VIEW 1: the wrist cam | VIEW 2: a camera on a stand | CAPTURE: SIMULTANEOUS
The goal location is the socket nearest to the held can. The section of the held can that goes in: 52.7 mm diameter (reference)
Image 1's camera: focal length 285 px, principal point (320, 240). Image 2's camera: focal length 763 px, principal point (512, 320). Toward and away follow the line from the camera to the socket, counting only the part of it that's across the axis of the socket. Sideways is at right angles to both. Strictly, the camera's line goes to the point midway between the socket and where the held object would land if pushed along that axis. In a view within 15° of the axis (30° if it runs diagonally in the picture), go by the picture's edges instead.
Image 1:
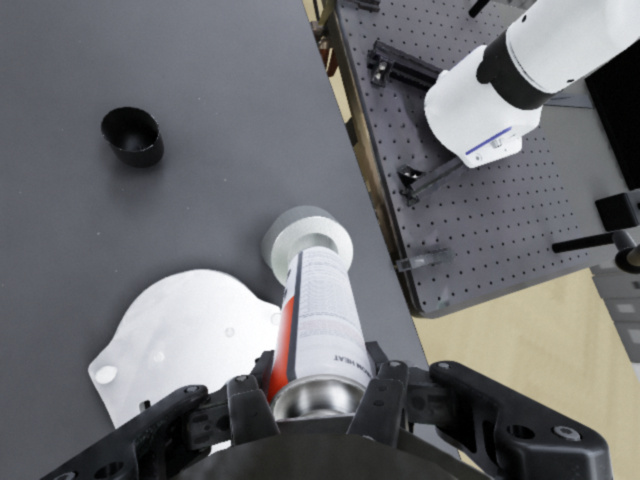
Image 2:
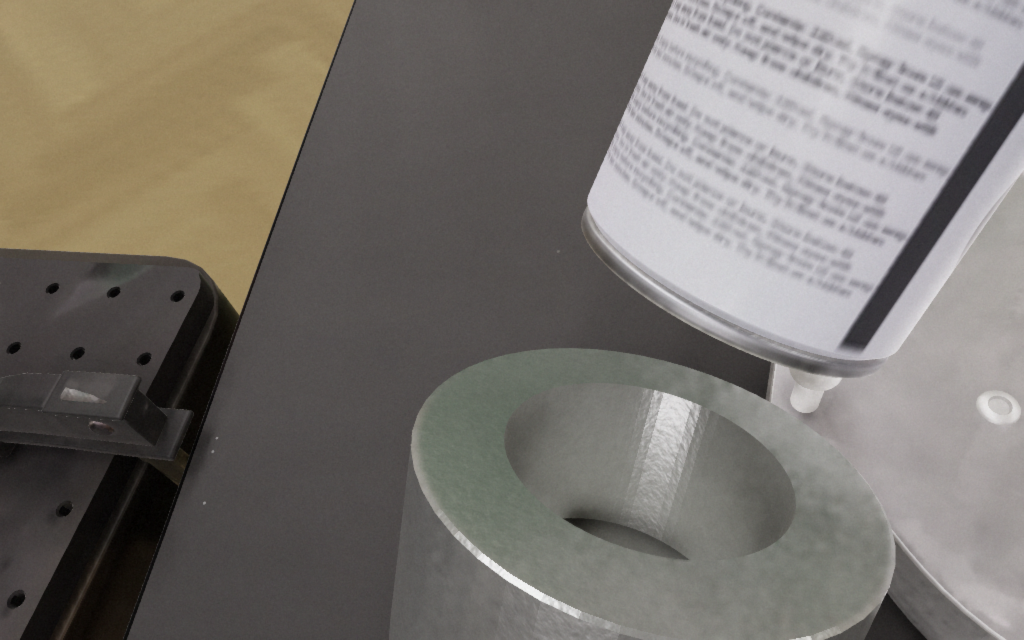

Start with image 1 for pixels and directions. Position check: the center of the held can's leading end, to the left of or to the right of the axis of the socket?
Left
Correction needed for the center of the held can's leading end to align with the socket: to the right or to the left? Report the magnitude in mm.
Right, 3.1 mm
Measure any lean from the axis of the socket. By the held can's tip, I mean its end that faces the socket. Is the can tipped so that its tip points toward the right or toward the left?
Its tip points toward the right.
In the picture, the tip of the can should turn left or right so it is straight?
left
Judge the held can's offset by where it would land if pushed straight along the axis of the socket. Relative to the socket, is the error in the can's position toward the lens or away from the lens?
Toward the lens
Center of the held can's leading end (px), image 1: (317, 271)
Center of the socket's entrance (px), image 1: (313, 257)
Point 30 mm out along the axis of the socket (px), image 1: (320, 270)
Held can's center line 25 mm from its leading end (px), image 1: (317, 286)
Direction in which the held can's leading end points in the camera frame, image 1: [-0.03, -0.37, 0.93]
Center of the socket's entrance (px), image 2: (647, 457)
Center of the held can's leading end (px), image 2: (727, 283)
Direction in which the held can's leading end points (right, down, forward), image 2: [-0.35, 0.83, 0.43]
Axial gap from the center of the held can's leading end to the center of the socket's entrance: 37.4 mm
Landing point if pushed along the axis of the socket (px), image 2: (672, 472)
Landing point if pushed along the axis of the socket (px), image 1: (308, 255)
